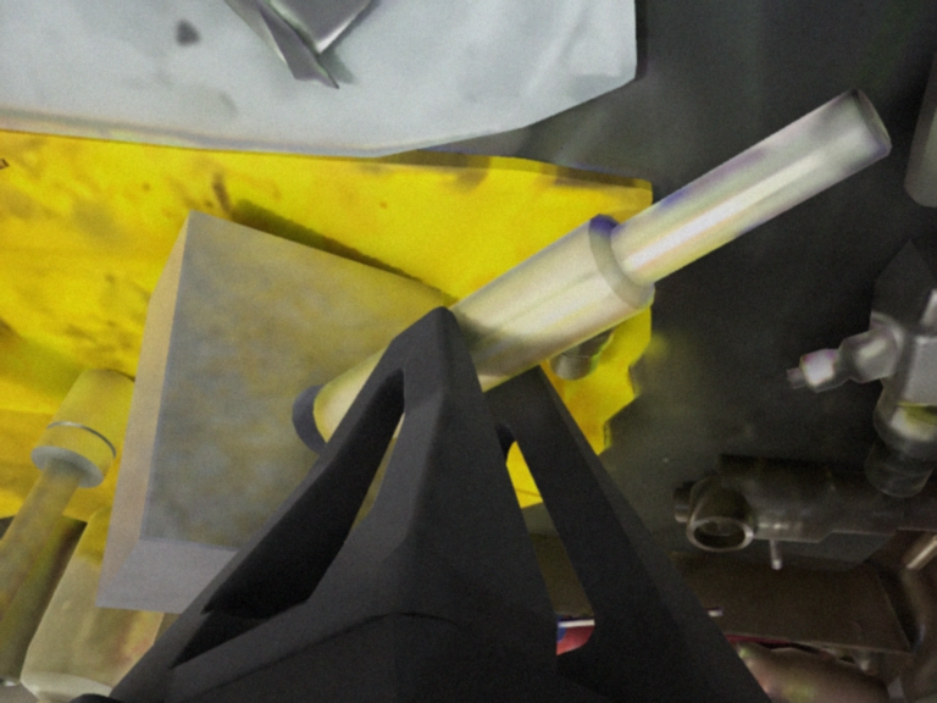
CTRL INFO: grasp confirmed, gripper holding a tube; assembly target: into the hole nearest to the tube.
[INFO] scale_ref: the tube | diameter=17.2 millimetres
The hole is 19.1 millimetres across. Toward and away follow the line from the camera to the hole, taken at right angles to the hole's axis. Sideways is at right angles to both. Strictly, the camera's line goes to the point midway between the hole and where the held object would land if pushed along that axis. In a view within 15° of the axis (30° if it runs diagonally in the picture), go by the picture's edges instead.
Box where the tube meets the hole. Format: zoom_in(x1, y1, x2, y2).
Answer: zoom_in(230, 170, 550, 490)
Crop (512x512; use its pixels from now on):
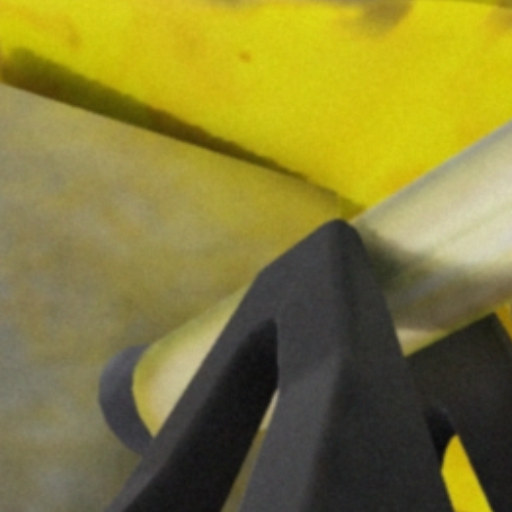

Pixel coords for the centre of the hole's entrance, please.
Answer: [163, 403]

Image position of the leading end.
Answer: [182, 398]

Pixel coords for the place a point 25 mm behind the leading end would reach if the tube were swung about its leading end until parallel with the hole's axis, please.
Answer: [266, 304]

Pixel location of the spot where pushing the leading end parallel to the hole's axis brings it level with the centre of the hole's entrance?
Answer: [170, 412]

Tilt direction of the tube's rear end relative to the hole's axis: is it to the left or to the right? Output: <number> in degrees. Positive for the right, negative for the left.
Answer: 13

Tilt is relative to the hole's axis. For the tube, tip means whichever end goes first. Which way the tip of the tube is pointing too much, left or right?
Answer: It points too much to the left.
